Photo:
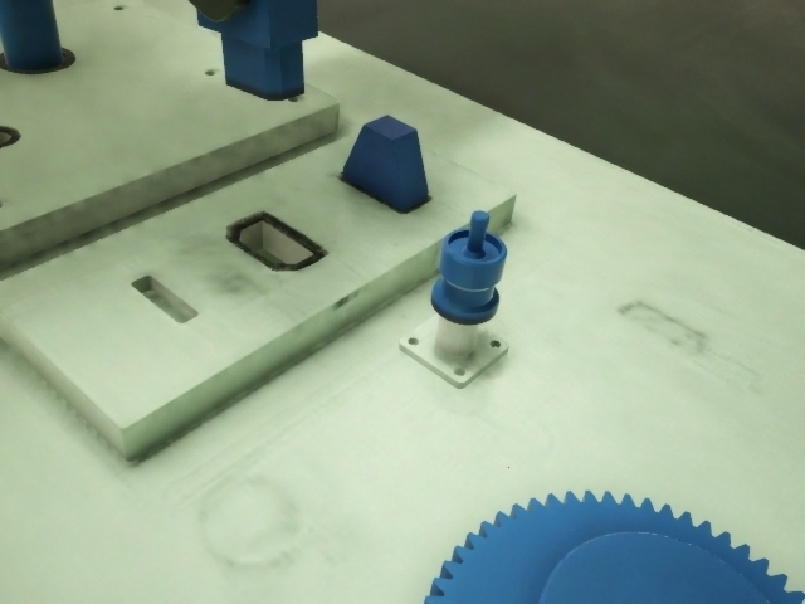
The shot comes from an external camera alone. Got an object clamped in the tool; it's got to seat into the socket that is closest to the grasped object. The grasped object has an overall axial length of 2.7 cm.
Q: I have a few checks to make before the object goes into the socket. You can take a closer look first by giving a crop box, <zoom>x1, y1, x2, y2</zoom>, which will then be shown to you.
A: <zoom>80, 0, 450, 370</zoom>
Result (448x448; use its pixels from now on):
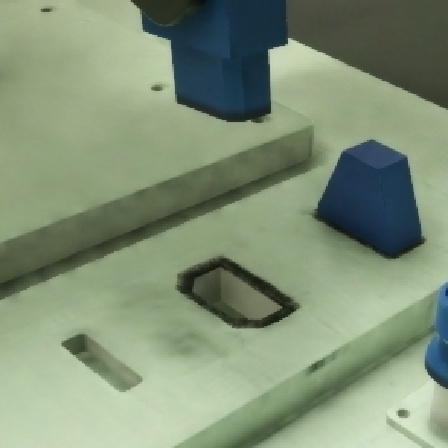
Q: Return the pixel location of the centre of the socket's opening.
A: [232, 294]
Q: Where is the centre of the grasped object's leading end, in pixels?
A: [219, 106]
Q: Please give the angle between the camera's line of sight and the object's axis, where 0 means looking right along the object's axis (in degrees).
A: 71°
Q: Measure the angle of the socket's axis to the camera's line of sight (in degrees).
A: 55°
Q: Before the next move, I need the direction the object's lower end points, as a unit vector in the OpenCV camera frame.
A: [-0.03, 0.83, 0.56]
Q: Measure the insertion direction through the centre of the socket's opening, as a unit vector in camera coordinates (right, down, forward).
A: [-0.09, 0.77, 0.63]
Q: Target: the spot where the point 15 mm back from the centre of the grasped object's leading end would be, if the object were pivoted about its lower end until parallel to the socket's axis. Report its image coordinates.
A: [217, 13]
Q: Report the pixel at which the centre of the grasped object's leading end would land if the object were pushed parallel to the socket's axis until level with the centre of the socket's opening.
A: [223, 286]
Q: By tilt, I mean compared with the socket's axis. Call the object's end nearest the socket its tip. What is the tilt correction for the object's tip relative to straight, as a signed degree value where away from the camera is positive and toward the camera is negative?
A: +6°
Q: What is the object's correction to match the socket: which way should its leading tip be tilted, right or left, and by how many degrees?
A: Left, 3 degrees
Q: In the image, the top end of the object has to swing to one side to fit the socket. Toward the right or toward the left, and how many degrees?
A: Toward the right, 3°
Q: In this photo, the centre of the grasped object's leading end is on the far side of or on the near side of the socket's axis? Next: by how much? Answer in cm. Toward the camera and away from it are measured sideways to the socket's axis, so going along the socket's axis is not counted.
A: Far side, 0.2 cm
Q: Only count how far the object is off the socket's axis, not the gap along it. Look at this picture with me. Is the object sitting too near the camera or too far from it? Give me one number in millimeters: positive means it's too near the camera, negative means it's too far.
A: -2 mm
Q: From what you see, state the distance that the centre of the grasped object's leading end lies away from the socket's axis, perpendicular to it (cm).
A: 0.3 cm
